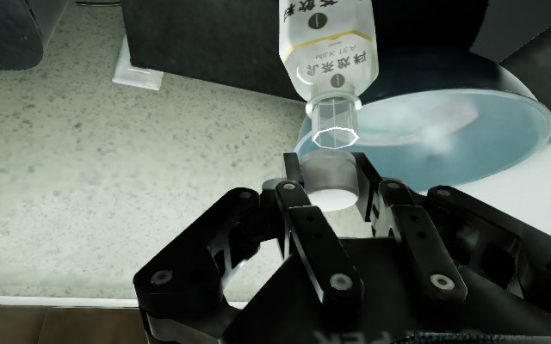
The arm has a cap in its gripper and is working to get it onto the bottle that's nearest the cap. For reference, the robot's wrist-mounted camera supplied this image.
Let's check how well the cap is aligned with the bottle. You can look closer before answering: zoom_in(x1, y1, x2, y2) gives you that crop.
zoom_in(260, 100, 390, 230)
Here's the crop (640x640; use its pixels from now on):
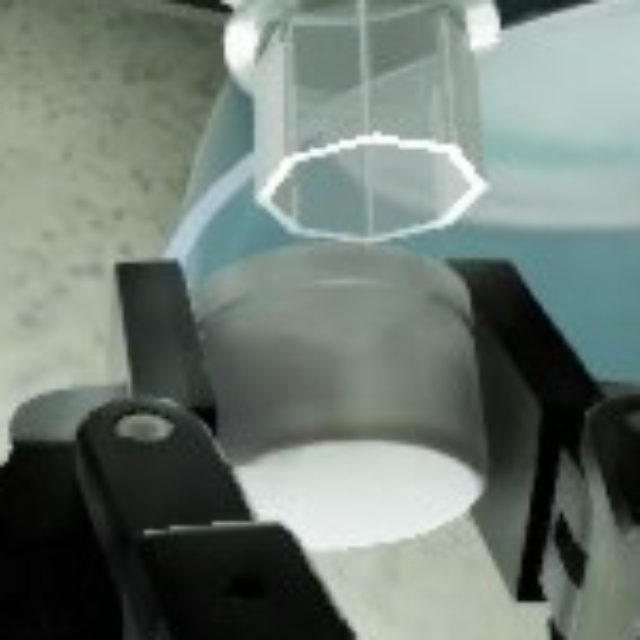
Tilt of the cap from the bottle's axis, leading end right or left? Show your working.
Leading end at [320, 313]
20 mm back along its center line: [336, 483]
If it were straight, that would be at [327, 487]
The difference has a component of 9.0 px right
At about 9.76 px/mm, that's 9.0 / 9.76 = 0.9 mm
Its back end leans asin(0.9 / 20) = 3° that way, so its leading end points left
So: Left
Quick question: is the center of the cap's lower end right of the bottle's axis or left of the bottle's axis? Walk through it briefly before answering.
Leading end at [320, 313], bottle at [370, 193]
Gap along the axis ≈ 18.5 mm
Pushed straight on, it lands at [314, 165]
Its miss has a component of 54.1 px left
Scale that way ≈ 8.76 px/mm
Offset = 54.1 / 8.76 = 6.2 mm
So: Left
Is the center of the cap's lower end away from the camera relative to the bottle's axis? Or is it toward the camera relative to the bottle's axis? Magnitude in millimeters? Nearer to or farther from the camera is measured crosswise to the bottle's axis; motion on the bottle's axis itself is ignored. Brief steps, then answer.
Leading end at [320, 313], bottle at [370, 193]
Gap along the axis ≈ 18.5 mm
Pushed straight on, it lands at [314, 165]
Its miss has a component of 31.3 px toward the camera
Scale that way ≈ 4.25 px/mm
Offset = 31.3 / 4.25 = 7.4 mm
So: Toward, 7.4 mm
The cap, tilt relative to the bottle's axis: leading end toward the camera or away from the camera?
Away
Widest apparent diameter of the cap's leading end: 295 px
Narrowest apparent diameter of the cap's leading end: 133 px
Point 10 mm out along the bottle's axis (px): [374, 269]
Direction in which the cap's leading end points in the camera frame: [-0.01, -0.90, 0.45]
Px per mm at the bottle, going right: 8.7
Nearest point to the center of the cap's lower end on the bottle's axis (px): [378, 337]
